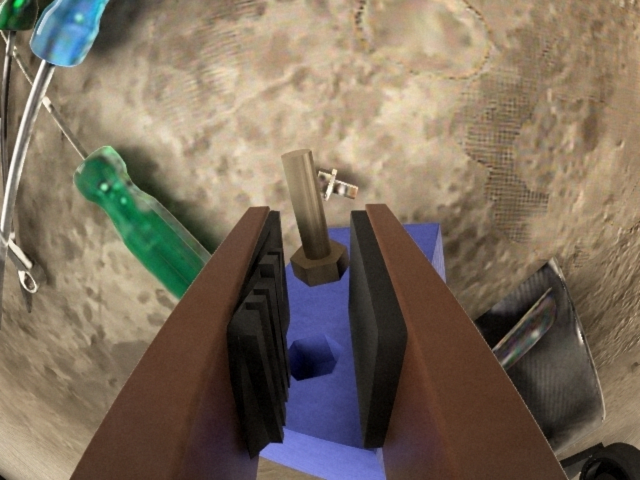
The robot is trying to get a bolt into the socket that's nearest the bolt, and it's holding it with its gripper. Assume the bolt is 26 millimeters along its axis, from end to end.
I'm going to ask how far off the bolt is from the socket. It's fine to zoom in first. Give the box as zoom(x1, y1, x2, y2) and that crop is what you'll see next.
zoom(120, 100, 490, 470)
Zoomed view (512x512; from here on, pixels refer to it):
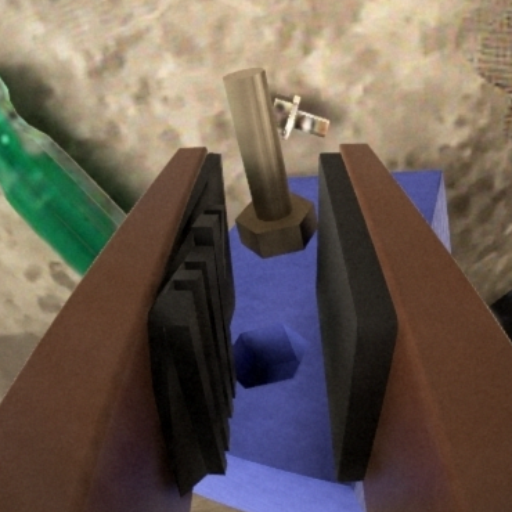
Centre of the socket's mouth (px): (264, 354)
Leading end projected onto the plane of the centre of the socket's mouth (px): (319, 351)
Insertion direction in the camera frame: [0.28, 0.85, 0.45]
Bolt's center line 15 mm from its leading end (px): (259, 148)
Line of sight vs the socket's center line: 44.7°
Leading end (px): (279, 235)

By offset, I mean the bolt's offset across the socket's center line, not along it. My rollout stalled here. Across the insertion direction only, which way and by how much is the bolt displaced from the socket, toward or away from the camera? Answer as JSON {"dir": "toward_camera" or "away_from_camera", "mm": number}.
{"dir": "toward_camera", "mm": 5}

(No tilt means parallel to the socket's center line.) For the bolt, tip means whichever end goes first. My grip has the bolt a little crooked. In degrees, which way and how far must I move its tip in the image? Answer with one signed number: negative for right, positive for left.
-5.0°

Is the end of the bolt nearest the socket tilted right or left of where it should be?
left
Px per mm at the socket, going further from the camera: 3.5

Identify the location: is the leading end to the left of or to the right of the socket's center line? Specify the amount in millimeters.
10 mm right
